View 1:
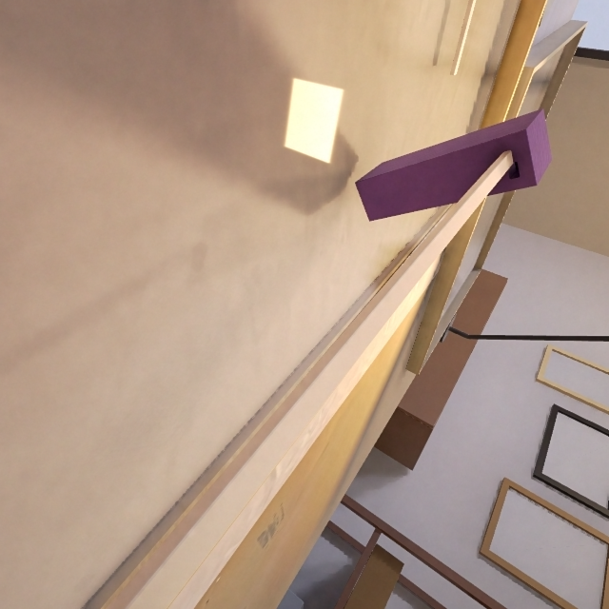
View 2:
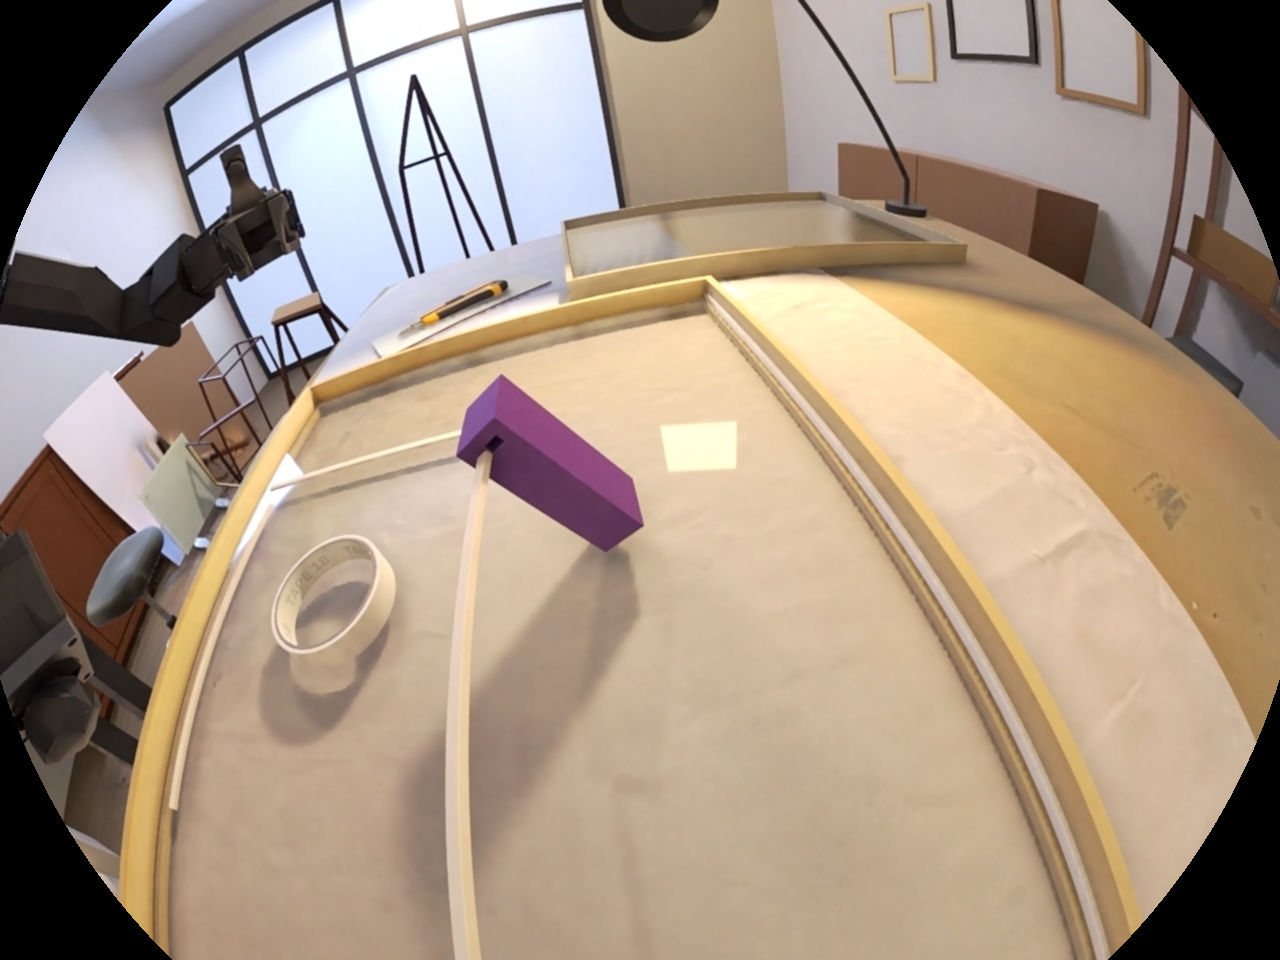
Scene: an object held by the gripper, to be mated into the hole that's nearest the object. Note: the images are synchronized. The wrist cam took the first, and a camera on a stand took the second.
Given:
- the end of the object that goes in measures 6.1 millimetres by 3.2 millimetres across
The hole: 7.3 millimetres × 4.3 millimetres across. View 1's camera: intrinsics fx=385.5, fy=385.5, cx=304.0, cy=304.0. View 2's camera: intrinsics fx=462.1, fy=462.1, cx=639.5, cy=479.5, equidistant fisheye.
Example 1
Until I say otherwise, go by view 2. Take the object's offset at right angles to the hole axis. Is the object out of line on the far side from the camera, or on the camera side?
On the far side from the camera, 5.7 mm.

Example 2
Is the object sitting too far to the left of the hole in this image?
Yes
